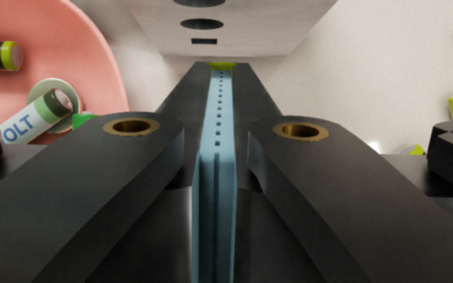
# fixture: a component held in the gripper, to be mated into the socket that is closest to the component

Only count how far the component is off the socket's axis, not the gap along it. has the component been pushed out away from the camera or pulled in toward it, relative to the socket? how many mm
pulled in toward the camera, 4.0 mm
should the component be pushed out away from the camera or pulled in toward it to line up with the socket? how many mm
pushed out away from the camera, 4.0 mm
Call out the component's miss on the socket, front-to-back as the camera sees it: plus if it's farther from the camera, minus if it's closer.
-4.0 mm
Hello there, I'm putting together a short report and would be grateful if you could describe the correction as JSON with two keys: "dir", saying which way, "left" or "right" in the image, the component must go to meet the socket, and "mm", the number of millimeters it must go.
{"dir": "left", "mm": 5.2}
